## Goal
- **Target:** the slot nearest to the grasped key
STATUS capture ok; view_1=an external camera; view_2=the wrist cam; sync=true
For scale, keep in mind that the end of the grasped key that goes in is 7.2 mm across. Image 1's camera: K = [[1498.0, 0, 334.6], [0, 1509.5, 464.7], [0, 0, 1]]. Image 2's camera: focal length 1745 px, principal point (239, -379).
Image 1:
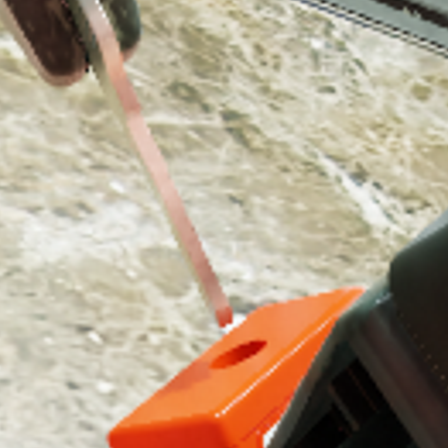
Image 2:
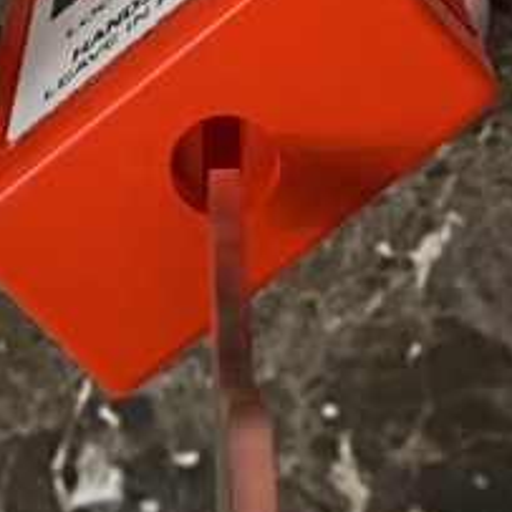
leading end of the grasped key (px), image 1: (226, 324)
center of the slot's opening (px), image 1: (237, 354)
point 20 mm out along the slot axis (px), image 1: (175, 215)
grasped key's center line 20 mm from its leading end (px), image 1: (161, 183)
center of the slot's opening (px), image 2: (225, 166)
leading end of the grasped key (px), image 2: (223, 192)
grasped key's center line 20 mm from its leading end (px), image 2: (232, 369)
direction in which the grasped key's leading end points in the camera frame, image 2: [-0.04, -0.22, 0.97]
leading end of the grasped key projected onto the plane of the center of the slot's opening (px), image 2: (222, 162)
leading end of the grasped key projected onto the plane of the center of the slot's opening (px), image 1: (239, 354)
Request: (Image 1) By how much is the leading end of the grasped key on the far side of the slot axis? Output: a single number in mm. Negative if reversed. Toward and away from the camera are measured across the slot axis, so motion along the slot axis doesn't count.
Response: -0.3
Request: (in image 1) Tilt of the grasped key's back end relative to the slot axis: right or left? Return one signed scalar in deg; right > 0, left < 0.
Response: 0
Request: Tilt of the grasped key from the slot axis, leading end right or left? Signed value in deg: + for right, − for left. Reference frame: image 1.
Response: 0
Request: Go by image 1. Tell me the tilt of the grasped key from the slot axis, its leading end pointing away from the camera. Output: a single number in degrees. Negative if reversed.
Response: -2
